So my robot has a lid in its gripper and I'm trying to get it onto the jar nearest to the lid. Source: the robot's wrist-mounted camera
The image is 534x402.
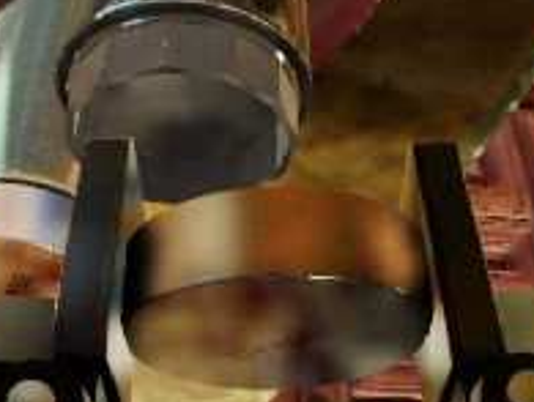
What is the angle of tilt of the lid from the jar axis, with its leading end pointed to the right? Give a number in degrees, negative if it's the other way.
-1

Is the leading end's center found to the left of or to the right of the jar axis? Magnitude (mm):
14.8 mm right

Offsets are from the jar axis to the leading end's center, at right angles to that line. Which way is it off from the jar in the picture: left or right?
Right

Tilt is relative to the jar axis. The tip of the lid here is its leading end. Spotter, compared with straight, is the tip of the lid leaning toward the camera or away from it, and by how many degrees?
Toward the camera, 2°

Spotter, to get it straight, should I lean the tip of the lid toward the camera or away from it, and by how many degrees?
Away from the camera, 2°

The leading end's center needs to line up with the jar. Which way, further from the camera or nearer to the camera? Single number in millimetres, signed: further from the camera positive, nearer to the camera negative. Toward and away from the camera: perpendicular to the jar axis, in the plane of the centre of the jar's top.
-0.8
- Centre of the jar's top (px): (179, 145)
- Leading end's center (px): (275, 263)
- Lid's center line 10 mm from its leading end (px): (278, 326)
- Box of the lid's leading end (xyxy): [124, 185, 425, 320]
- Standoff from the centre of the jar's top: 20.7 mm
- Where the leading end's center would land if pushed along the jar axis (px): (272, 150)
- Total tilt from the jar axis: 2°
